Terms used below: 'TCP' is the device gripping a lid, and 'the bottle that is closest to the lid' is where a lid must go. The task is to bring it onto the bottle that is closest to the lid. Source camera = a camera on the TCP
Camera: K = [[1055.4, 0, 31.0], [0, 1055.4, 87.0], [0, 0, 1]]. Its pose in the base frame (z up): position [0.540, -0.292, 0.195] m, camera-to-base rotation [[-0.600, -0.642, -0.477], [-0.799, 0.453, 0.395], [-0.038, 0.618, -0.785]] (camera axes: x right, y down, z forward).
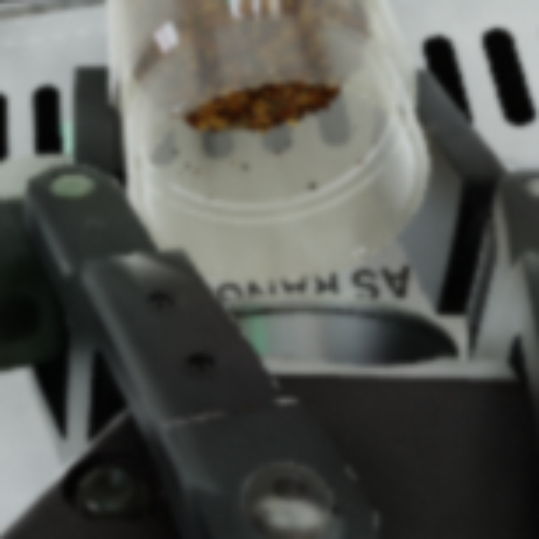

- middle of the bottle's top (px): [277, 188]
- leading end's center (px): [277, 369]
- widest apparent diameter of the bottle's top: 303 px
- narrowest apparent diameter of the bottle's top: 213 px
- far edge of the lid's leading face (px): [293, 430]
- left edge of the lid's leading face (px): [109, 383]
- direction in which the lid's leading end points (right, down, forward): [0.03, -0.79, 0.62]
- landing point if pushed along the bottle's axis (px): [263, 290]
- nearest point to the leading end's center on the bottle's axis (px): [293, 266]
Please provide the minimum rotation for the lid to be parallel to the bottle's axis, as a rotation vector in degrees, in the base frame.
[8, 11, 0]
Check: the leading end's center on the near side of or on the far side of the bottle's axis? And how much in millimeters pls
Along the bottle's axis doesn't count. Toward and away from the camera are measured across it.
19.8 mm to the far side
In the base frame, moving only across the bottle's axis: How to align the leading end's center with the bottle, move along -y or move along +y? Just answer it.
-y
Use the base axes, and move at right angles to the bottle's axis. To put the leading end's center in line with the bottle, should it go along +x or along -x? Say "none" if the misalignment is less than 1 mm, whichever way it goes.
+x
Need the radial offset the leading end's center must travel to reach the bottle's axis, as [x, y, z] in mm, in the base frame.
[16.8, -11.4, 0.0]
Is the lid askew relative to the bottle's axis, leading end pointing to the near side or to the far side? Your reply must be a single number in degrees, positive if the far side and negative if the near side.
-13
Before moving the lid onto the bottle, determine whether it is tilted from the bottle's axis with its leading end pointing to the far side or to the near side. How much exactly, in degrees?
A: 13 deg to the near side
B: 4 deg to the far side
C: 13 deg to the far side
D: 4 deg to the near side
A
